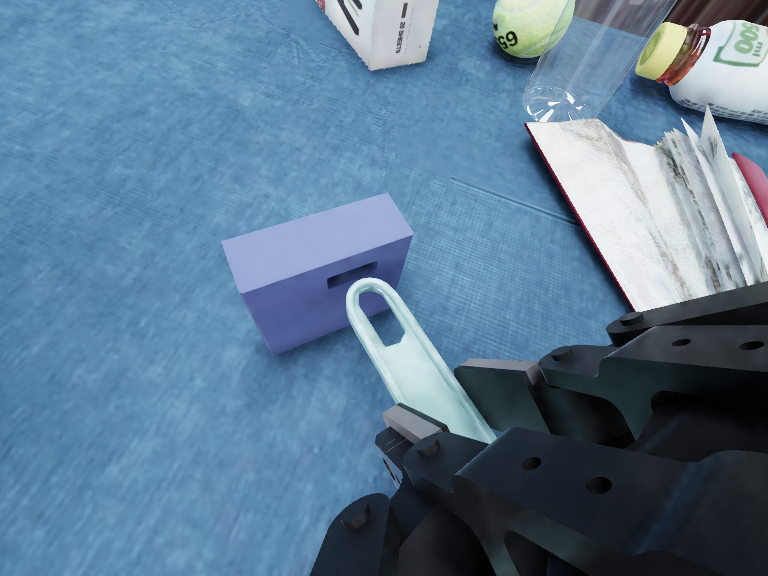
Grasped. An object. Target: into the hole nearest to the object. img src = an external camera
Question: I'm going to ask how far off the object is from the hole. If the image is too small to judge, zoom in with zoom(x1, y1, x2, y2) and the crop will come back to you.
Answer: zoom(300, 230, 540, 470)
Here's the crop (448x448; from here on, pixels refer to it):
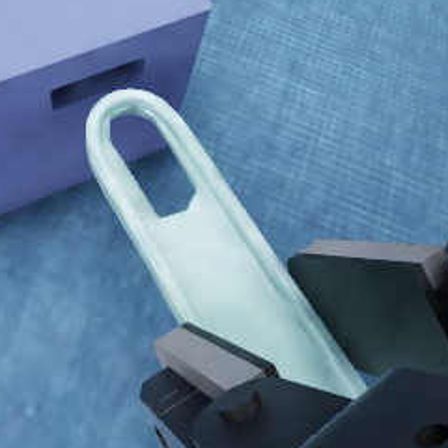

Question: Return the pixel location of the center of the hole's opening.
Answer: (99, 83)

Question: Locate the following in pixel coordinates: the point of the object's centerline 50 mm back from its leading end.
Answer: (241, 307)

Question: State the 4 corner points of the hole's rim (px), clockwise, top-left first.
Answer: (50, 90), (146, 56), (142, 78), (51, 111)

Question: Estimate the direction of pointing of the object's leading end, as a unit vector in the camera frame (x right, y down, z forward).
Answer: [-0.52, -0.78, 0.35]

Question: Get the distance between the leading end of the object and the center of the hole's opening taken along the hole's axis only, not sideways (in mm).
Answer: 4.6 mm

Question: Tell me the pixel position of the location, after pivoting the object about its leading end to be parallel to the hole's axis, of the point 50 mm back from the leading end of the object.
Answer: (222, 318)

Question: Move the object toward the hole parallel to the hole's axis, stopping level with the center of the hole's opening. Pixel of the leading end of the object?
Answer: (100, 83)

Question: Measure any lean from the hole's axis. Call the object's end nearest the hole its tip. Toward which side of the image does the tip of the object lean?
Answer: Left

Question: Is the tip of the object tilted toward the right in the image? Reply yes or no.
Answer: no

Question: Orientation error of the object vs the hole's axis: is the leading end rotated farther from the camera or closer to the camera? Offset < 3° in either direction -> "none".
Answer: none

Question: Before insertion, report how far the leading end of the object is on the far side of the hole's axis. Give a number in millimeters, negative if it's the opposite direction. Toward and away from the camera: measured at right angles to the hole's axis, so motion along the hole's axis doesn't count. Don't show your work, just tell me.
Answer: 0.1
